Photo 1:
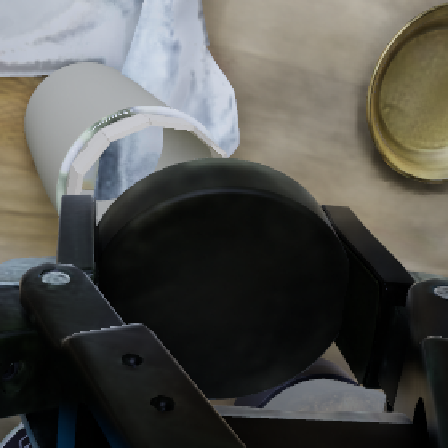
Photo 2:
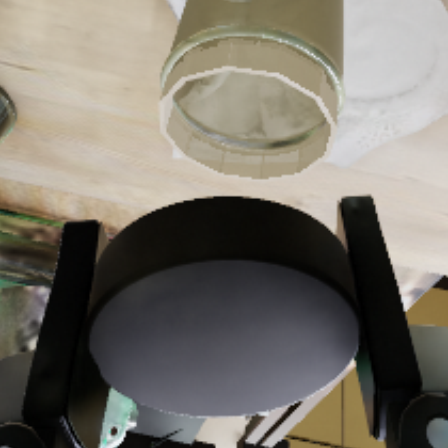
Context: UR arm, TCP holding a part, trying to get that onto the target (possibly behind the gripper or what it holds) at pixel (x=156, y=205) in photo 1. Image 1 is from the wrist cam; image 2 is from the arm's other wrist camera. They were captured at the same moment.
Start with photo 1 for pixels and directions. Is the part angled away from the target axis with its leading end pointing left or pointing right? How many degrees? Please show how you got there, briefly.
Leading end at (209, 264)
10 mm back along its center line: (217, 293)
If it were straight, that would be at (227, 284)
The difference has a component of 9.0 px left
At about 4.85 px/mm, that's 9.0 / 4.85 = 1.9 mm
Its tail end leans asin(1.9 / 10) = 11° that way, so its leading end points right
Answer: Right, 11°
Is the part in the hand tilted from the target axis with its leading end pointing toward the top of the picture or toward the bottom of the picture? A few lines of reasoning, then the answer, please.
Leading end at (209, 264)
10 mm back along its center line: (217, 293)
If it were straight, that would be at (227, 284)
The difference has a component of 9.0 px toward the bottom of the picture
At about 4.71 px/mm, that's 9.0 / 4.71 = 1.9 mm
Its tail end leans asin(1.9 / 10) = 11° that way, so its leading end points toward the top of the picture
Answer: Up
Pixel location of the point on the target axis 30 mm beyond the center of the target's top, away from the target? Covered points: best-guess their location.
(196, 247)
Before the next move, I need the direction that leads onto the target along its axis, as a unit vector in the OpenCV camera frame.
[-0.17, -0.25, 0.95]
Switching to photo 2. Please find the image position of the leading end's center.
(223, 284)
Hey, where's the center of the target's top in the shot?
(245, 129)
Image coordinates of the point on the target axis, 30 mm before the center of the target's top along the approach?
(228, 241)
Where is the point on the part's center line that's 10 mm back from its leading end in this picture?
(224, 331)
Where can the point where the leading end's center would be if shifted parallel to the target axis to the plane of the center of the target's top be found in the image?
(247, 129)
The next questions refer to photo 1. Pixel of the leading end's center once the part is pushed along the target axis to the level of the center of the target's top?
(154, 206)
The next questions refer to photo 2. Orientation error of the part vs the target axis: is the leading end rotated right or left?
Left
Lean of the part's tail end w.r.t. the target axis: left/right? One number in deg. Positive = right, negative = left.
8
